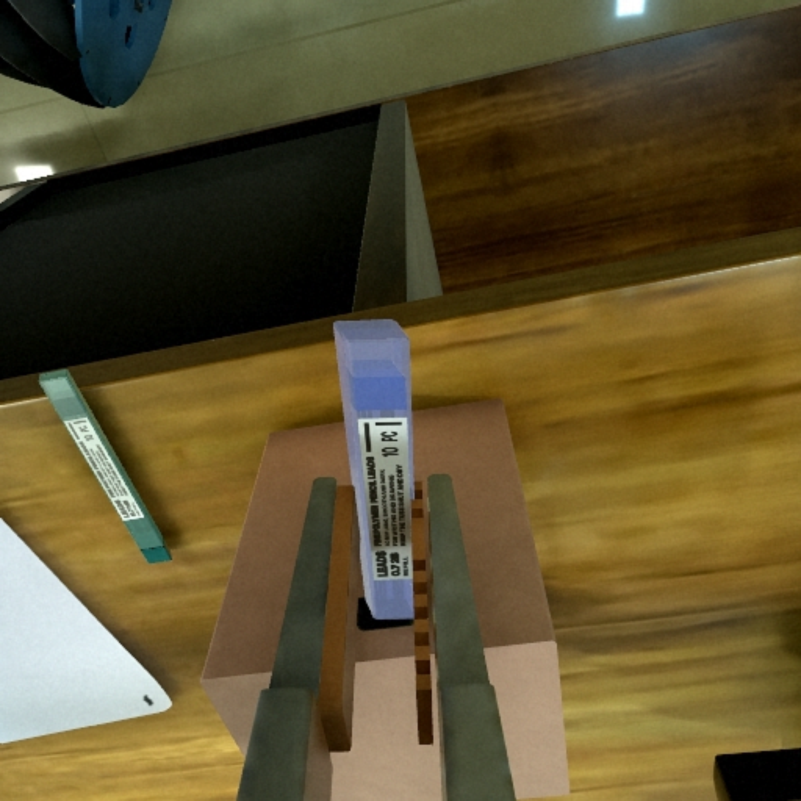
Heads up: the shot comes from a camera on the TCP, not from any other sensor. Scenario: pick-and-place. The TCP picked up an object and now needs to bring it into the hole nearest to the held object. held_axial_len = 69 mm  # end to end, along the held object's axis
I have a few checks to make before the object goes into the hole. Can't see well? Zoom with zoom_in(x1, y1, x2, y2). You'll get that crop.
zoom_in(260, 470, 510, 720)
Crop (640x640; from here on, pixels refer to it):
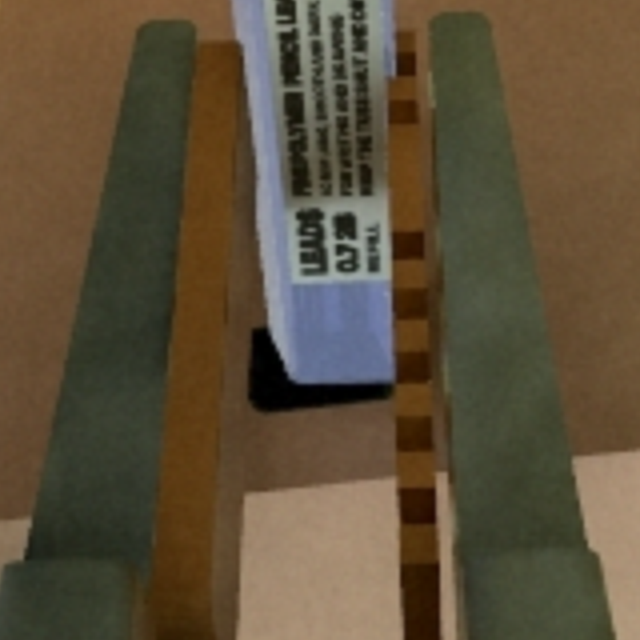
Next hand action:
Tilt the object's rear end 6.7° left and 8.4° away from the camera, pivoting on its leading end. Shift the object 2 mm left and 4 mm away from the camera. Then guide it straight in.
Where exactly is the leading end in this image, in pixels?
(336, 355)
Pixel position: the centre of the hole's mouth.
(311, 363)
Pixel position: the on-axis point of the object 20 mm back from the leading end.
(324, 200)
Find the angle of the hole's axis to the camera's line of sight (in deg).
40.0
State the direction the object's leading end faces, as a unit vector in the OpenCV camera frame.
[0.03, 0.76, 0.65]
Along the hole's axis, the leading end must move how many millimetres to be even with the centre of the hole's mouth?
4 mm
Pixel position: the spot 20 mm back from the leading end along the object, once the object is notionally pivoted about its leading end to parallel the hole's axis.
(284, 179)
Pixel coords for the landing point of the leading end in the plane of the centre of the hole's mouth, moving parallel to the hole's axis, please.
(346, 388)
